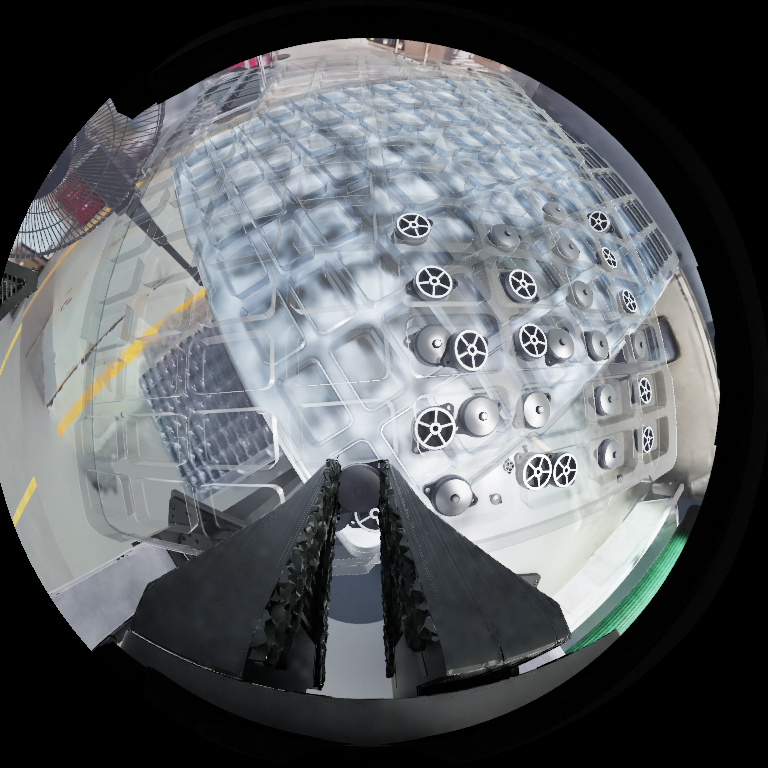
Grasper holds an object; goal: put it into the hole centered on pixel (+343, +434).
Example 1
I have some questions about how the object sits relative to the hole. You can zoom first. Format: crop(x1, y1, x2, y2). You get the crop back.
crop(220, 330, 490, 600)
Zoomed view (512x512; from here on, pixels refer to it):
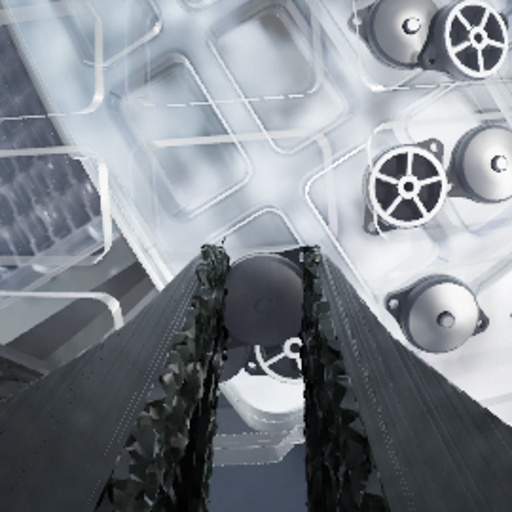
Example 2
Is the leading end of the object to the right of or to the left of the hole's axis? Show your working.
Leading end at (264, 296), hole at (234, 197)
Gap along the axis ≈ 3.2 mm
Pushed straight in, it lands at (264, 292)
Its miss has a component of 29.9 px to the right
Scale that way ≈ 4.86 px/mm
Offset = 29.9 / 4.86 = 6.2 mm
Final answer: right
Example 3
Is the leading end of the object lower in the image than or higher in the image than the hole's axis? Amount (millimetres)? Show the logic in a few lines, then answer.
Leading end at (264, 296), hole at (234, 197)
Gap along the axis ≈ 3.2 mm
Pushed straight in, it lands at (264, 292)
Its miss has a component of 95.2 px toward the bottom of the picture
Scale that way ≈ 4.77 px/mm
Offset = 95.2 / 4.77 = 20.0 mm
Final answer: 20.0 mm lower
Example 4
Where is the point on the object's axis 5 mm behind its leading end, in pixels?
(264, 301)
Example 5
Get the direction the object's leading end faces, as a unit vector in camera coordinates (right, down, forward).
[-0.08, 0.16, 0.98]
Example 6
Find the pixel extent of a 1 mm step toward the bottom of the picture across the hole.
4.9
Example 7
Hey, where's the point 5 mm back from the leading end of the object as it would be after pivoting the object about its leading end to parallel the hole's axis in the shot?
(264, 302)
